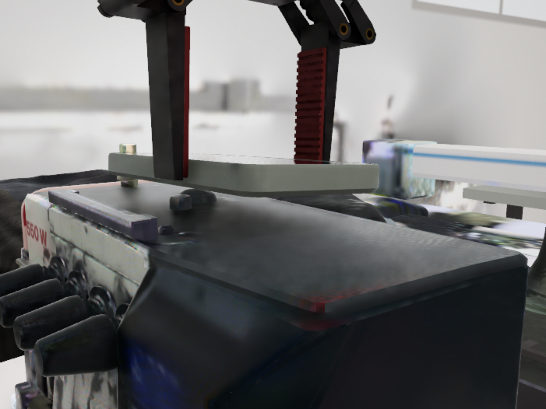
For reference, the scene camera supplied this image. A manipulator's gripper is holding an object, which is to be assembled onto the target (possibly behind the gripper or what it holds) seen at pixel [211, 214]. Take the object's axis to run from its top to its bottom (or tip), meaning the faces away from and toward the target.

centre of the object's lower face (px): (225, 182)
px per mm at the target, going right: 1.8
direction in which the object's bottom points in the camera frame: [-0.03, 0.99, 0.12]
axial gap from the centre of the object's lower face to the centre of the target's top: 16.4 mm
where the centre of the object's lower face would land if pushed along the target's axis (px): (225, 211)
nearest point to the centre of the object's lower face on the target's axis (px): (211, 184)

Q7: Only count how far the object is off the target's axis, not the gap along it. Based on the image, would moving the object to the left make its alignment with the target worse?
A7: No

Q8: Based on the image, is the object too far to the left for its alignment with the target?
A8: No

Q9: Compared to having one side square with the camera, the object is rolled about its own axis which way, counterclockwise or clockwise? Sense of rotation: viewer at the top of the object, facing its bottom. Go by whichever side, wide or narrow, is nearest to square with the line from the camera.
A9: counterclockwise

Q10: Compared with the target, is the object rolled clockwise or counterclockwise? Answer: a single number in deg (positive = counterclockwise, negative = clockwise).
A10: -1

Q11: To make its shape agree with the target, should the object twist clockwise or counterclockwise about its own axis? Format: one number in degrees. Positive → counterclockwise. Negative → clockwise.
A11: +1

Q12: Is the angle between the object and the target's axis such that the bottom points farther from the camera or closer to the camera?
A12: closer

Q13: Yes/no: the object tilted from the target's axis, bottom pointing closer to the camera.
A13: yes

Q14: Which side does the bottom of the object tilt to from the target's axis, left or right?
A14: left

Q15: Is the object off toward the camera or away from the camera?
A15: away from the camera
